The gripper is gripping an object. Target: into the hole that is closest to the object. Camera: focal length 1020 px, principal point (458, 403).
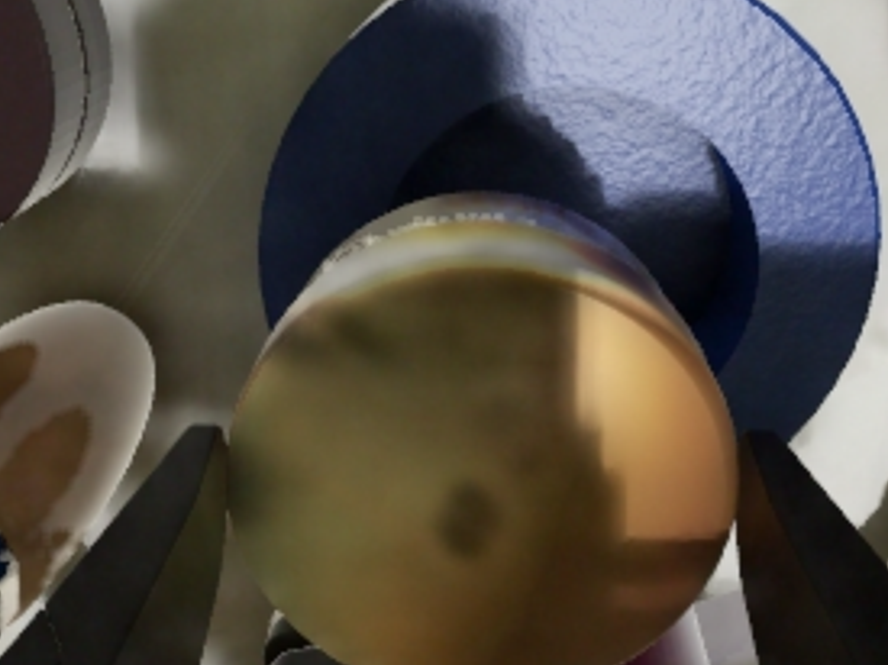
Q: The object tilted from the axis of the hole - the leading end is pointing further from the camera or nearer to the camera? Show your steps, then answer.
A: If it were straight, the object would be seen about 26° from end-on
It's seen about 24° from end-on
Its tail end leans 26 - 24 = 2° nearer to the camera, so its leading end points further from the camera
Answer: Further
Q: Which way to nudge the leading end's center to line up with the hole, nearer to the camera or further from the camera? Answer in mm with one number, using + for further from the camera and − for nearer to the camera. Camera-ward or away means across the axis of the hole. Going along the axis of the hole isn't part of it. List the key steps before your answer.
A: Leading end at (481, 387), hole at (565, 282)
Gap along the axis ≈ 24.8 mm
Pushed straight in, it lands at (482, 330)
Its miss has a component of 41.4 px further from the camera
Scale that way ≈ 4.9 px/mm
Offset = 41.4 / 4.9 = 8.4 mm
Answer: -8.4
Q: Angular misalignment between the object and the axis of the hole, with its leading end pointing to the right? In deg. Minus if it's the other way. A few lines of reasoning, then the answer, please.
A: Leading end at (481, 387)
30 mm back along its center line: (480, 473)
If it were straight, that would be at (479, 479)
The difference has a component of 1.7 px to the right
At about 6.9 px/mm, that's 1.7 / 6.9 = 0.2 mm
Its tail end leans asin(0.2 / 30) = 0° that way
Answer: 0
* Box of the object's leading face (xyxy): [282, 190, 681, 554]
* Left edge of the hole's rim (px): (375, 297)
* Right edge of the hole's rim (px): (759, 267)
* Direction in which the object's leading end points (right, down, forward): [0.02, -0.43, 0.90]
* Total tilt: 2 degrees
